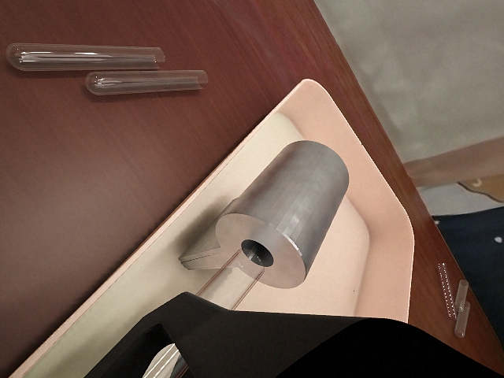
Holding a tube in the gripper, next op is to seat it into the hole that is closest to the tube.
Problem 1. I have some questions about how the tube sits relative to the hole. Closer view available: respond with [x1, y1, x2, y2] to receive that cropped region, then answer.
[180, 230, 300, 350]
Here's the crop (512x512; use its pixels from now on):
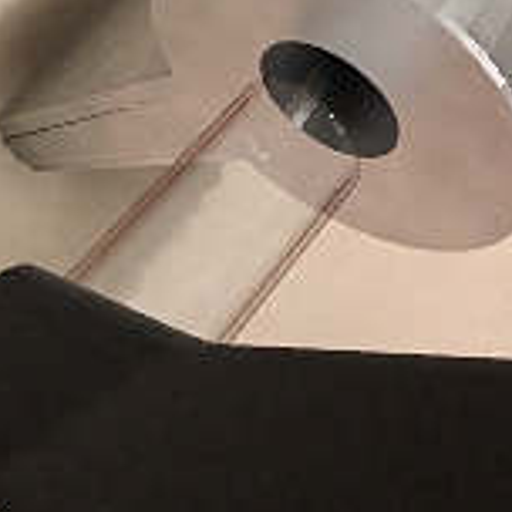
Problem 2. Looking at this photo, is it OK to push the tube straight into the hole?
No. Tilt the tube's back end 5.9 degrees to the right and 5.3 degrees away from the viewer, pivoting on its leading end. Move the tube 2 mm toward the viewer. Then push it straight in.
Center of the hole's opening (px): (327, 101)
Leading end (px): (300, 136)
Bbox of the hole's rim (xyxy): [259, 41, 399, 158]
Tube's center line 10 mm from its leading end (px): (226, 221)
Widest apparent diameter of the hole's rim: 162 px
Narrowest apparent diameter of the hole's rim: 83 px
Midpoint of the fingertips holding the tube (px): (25, 407)
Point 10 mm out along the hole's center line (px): (263, 196)
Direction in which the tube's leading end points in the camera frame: [0.56, -0.45, 0.70]
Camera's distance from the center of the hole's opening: 9.3 cm
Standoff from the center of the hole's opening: 3 mm
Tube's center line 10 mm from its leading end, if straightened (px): (233, 234)
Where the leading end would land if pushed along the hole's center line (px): (317, 111)
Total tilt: 7.9 degrees
